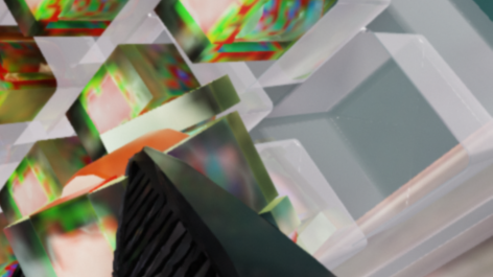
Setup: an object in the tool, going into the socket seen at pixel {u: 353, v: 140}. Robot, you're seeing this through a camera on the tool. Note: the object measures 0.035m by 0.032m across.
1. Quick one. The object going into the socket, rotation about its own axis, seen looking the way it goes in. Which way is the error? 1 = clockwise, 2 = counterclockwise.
1
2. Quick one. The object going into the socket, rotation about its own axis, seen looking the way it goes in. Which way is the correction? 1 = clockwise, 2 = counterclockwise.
2
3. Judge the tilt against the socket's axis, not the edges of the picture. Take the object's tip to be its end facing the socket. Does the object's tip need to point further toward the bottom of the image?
Yes
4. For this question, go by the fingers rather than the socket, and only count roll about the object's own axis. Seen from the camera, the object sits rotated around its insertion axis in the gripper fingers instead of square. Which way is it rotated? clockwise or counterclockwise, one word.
clockwise
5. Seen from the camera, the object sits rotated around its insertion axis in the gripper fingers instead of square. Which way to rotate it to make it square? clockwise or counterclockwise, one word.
counterclockwise
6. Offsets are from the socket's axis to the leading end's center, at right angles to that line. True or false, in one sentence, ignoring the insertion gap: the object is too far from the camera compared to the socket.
True, it is too far from the camera.
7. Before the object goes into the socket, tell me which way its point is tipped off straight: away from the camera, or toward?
Away
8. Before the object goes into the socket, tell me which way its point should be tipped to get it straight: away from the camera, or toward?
Toward
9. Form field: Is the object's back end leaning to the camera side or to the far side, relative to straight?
The back end leans 7° to the camera side.
